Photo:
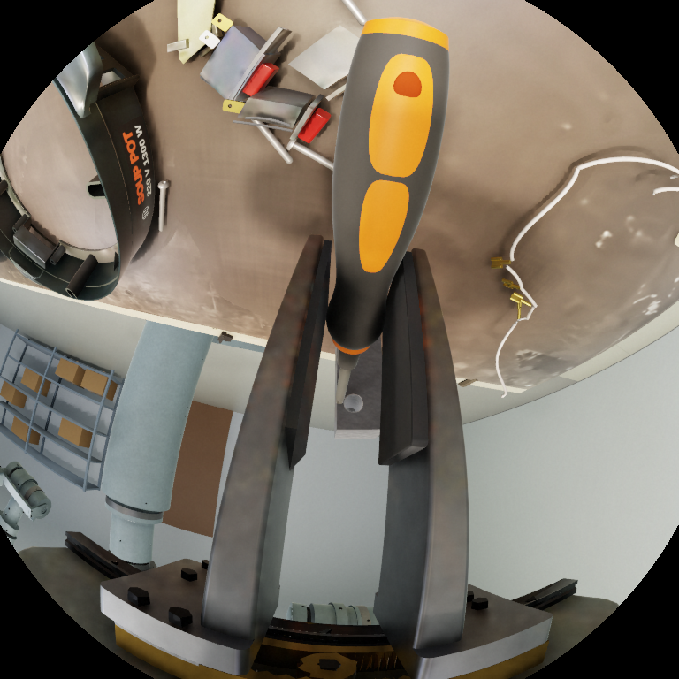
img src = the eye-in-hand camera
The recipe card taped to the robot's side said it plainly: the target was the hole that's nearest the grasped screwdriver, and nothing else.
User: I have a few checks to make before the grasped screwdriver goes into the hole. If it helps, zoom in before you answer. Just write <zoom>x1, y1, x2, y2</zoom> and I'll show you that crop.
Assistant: <zoom>280, 370, 380, 470</zoom>
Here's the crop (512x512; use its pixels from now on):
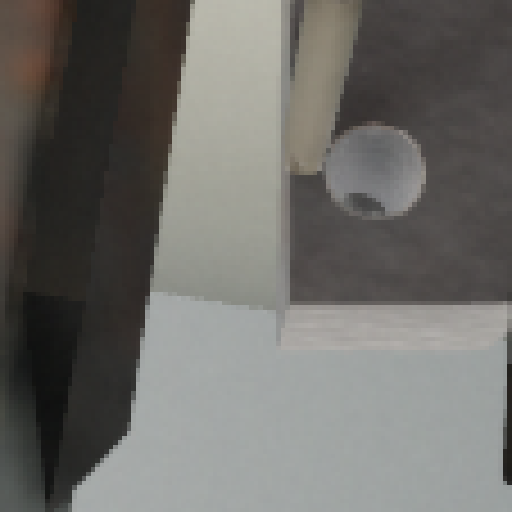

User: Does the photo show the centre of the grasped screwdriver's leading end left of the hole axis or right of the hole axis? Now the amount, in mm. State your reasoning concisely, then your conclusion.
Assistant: Leading end at (300, 168), hole at (375, 171)
Gap along the axis ≈ 0.2 mm
Pushed straight in, it lands at (300, 169)
Its miss has a component of 72.7 px left
Scale that way ≈ 9.03 px/mm
Offset = 72.7 / 9.03 = 8.1 mm
Answer: Left, 8.1 mm

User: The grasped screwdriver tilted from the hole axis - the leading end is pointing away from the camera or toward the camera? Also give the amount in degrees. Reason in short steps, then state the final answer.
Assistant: Leading end at (300, 168)
30 mm back along its center line: (324, 49)
If it were straight, that would be at (315, 83)
The difference has a component of 35.7 px away from the camera
At about 10.31 px/mm, that's 35.7 / 10.31 = 3.5 mm
Its rear end leans asin(3.5 / 30) = 7° that way, so its leading end points toward the camera
Answer: Toward, 7°

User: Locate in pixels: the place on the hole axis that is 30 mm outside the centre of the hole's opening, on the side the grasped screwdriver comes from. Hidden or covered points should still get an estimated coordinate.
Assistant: (407, 86)
